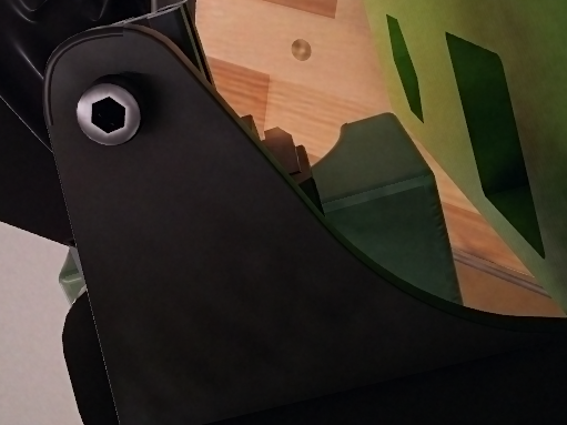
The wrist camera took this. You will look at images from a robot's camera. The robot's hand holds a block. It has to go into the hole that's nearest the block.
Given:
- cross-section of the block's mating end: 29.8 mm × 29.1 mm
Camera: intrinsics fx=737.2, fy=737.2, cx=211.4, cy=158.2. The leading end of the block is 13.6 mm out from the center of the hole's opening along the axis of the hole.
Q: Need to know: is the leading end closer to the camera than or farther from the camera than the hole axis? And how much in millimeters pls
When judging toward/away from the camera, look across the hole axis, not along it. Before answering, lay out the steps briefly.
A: Leading end at (431, 211), hole at (490, 136)
Gap along the axis ≈ 13.6 mm
Pushed straight in, it lands at (510, 190)
Its miss has a component of 1.8 px closer to the camera
Scale that way ≈ 1.35 px/mm
Offset = 1.8 / 1.35 = 1.3 mm
So: Closer, 1.3 mm
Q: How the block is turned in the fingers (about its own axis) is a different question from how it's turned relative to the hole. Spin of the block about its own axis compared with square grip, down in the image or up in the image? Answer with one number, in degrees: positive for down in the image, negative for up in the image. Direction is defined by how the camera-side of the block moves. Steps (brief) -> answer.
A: Across its leading end, its midline runs from (413, 135) to (447, 281)
Square in the fingers, that would run from (411, 132) to (450, 286)
So it's rolled about 7° down in the image
So: 7
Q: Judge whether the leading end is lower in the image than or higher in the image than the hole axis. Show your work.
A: Leading end at (431, 211), hole at (490, 136)
Gap along the axis ≈ 13.6 mm
Pushed straight in, it lands at (510, 190)
Its miss has a component of 57.1 px down in the image
Scale that way ≈ 5.83 px/mm
Offset = 57.1 / 5.83 = 9.8 mm
So: Lower
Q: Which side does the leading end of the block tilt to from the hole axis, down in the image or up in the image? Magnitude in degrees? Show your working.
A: Leading end at (431, 211)
10 mm back along its center line: (374, 227)
If it were straight, that would be at (374, 227)
The difference has a component of 0.2 px up in the image
At about 5.76 px/mm, that's 0.2 / 5.76 = 0.0 mm
Its rear end leans asin(0.0 / 10) = 0° that way
So: 0°
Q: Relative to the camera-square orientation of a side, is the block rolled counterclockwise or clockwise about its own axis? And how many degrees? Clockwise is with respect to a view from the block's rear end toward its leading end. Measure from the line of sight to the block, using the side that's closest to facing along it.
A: Clockwise, 31°
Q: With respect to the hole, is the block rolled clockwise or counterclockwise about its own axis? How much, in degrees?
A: Clockwise, 8°
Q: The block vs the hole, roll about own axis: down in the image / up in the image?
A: Down
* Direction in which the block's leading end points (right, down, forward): [0.95, -0.28, -0.14]
